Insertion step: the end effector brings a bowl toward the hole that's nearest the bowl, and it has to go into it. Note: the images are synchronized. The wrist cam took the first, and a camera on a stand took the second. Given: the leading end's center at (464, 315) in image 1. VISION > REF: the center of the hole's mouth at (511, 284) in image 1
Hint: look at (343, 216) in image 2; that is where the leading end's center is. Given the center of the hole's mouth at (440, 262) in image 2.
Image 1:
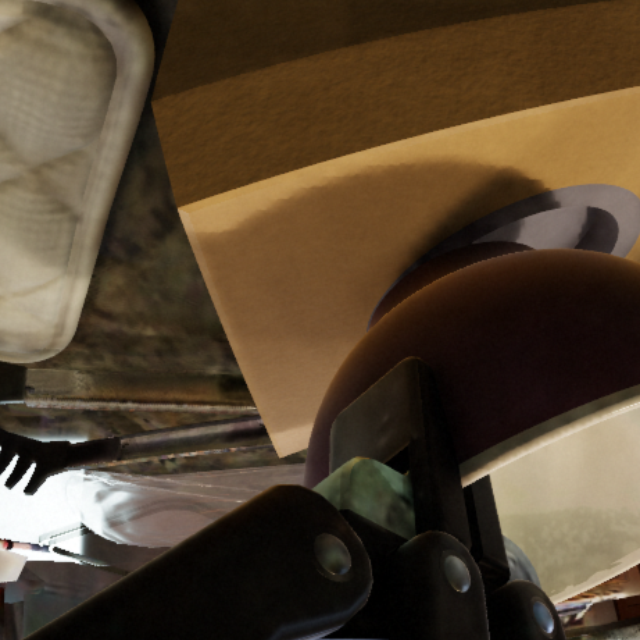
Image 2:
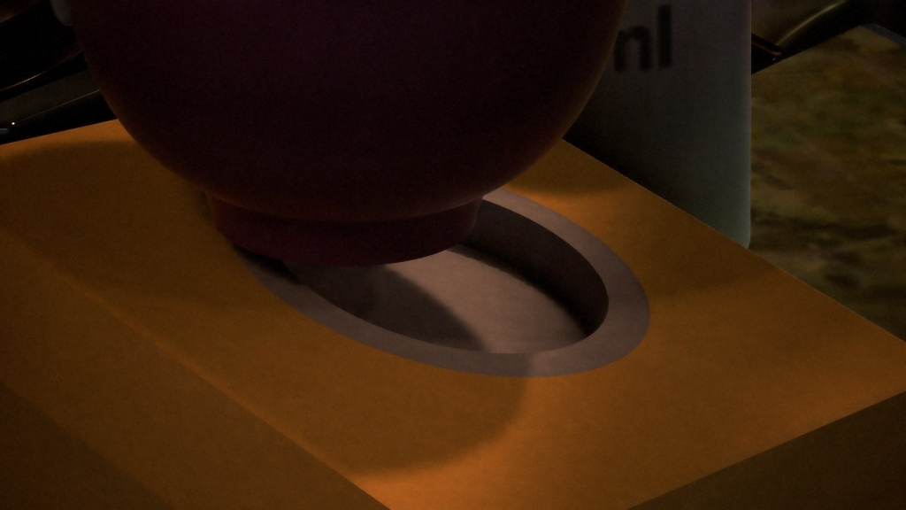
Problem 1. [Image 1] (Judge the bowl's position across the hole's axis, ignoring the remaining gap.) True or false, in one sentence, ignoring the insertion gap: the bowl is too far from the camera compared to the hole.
False, it is not too far from the camera.

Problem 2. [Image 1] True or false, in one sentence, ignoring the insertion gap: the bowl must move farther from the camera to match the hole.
True, it must move farther from the camera.

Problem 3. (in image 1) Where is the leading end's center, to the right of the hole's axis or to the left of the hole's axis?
Left

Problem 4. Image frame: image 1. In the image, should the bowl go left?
No

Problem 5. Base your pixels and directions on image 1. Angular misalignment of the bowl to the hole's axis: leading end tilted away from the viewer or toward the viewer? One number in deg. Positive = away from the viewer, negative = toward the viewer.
13
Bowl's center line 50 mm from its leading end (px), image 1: (545, 483)
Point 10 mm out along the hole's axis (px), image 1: (526, 314)
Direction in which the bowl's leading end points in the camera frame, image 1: [-0.35, -0.76, 0.54]
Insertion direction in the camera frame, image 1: [-0.41, -0.85, 0.33]
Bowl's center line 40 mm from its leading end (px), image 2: (346, 20)
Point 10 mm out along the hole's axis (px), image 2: (452, 218)
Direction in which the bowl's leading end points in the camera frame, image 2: [-0.03, 0.93, 0.37]
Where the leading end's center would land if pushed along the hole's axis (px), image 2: (333, 256)
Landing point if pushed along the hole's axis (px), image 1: (450, 287)

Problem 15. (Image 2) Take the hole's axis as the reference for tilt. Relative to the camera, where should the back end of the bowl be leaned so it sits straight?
Toward the camera

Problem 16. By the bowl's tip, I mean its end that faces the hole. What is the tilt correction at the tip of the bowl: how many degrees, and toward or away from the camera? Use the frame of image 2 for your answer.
4° away from the camera
